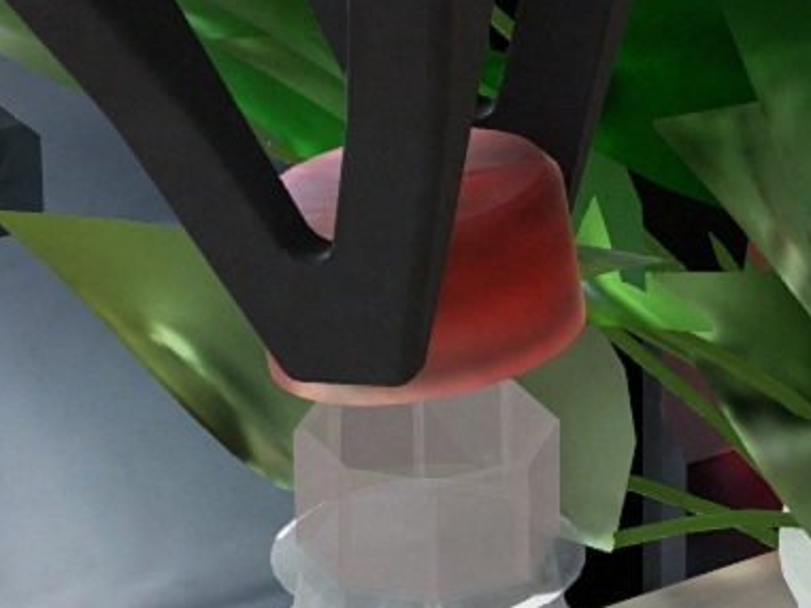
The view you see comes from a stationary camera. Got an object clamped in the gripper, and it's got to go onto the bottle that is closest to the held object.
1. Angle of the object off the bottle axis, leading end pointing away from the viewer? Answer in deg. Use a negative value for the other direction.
-4

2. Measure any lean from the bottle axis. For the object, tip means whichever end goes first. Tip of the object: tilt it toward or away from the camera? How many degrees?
Away, 4°

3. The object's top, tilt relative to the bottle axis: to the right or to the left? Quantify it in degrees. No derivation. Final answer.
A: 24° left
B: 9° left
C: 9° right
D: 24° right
B

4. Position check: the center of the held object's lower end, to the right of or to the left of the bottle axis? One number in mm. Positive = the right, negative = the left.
0

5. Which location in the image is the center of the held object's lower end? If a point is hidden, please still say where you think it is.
[427, 338]

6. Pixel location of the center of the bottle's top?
[427, 425]

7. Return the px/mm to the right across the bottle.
9.8

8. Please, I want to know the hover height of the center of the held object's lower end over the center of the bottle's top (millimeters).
10

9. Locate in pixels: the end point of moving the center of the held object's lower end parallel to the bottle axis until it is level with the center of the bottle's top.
[428, 426]

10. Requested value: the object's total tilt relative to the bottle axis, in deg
10
